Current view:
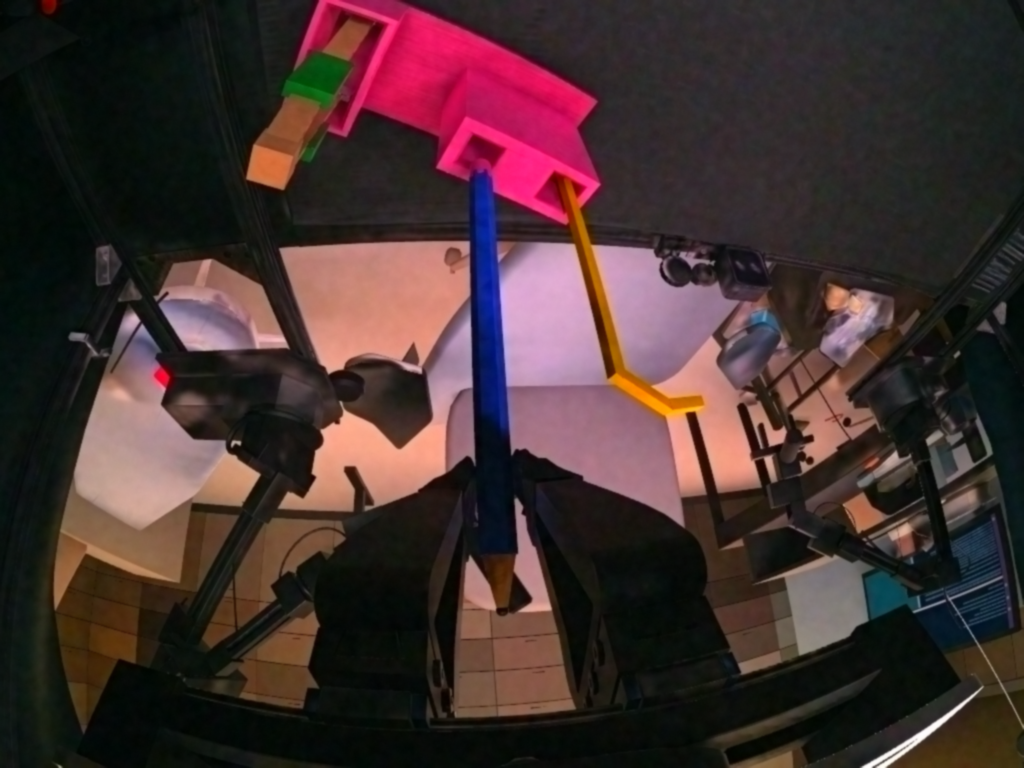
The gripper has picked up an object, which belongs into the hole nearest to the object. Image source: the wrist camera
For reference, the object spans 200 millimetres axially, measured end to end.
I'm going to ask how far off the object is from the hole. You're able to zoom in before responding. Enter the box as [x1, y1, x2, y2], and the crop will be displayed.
[430, 110, 530, 210]
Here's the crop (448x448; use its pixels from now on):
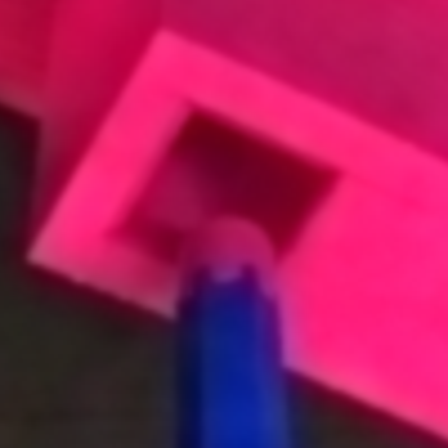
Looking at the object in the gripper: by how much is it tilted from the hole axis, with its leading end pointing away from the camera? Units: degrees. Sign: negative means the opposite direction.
-4.3
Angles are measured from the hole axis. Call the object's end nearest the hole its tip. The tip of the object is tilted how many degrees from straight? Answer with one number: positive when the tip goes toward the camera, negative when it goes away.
+4.3°
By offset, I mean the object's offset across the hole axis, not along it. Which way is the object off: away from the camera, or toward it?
away
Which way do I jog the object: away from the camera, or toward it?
toward
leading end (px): (225, 249)
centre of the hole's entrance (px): (221, 203)
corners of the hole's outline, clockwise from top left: (186, 102), (340, 172), (255, 299), (105, 236)
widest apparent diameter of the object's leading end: 93 px
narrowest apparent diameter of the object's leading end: 74 px
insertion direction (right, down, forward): [-0.07, -0.84, 0.54]
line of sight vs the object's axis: 34.0 degrees
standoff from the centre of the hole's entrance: 7.8 mm
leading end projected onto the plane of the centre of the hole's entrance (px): (224, 217)
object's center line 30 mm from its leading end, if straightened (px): (232, 392)
